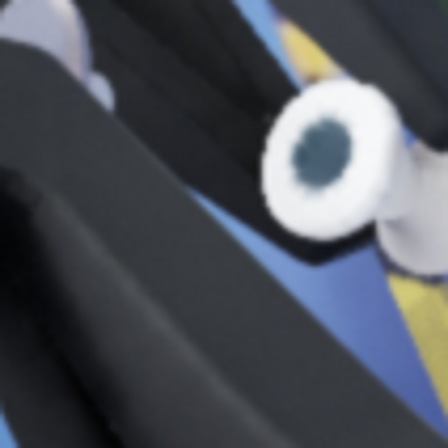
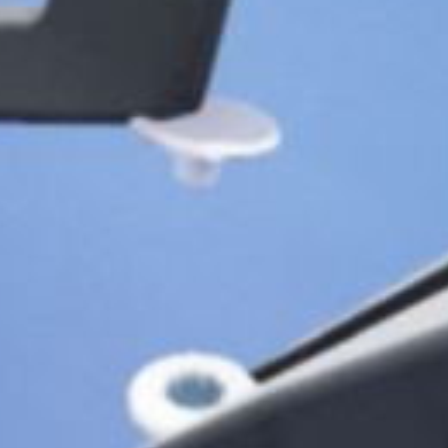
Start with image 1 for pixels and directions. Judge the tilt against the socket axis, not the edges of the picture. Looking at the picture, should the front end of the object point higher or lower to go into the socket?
lower
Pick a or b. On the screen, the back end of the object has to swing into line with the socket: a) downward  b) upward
b
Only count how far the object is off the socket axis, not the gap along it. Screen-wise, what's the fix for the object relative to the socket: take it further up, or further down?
Take it further up on the screen.
